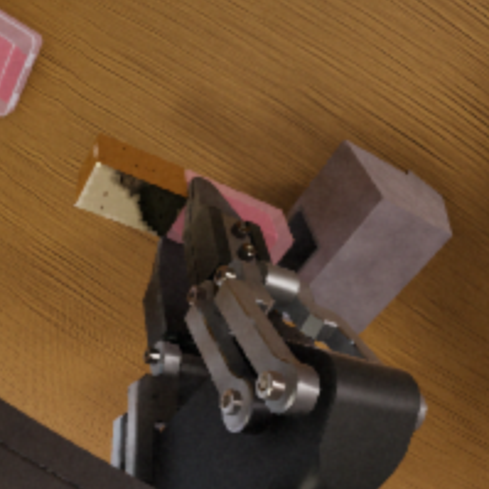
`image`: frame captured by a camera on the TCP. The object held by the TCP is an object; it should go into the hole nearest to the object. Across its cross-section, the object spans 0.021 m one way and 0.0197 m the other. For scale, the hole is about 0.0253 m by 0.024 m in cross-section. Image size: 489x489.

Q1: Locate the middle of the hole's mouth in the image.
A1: (291, 248)

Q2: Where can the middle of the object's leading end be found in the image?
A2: (275, 243)

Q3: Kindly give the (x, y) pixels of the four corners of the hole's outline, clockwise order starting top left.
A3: (300, 209), (317, 247), (282, 289), (268, 249)

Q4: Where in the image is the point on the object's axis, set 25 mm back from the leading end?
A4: (222, 221)

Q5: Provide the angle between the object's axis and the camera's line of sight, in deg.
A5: 60

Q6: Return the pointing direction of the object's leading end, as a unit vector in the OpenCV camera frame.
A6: [0.84, 0.31, 0.45]

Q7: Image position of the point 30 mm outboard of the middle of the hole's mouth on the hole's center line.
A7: (230, 224)

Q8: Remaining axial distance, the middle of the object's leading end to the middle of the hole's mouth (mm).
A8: 9.4 mm

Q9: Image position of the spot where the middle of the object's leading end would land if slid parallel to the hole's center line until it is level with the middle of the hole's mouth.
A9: (293, 250)

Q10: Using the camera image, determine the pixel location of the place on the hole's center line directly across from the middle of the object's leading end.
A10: (273, 241)

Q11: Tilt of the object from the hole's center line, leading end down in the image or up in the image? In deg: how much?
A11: 1° down

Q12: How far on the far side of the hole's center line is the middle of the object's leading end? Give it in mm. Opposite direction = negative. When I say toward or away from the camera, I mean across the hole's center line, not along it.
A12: -1.5

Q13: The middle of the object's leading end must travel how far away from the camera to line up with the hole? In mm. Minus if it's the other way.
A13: 1.5
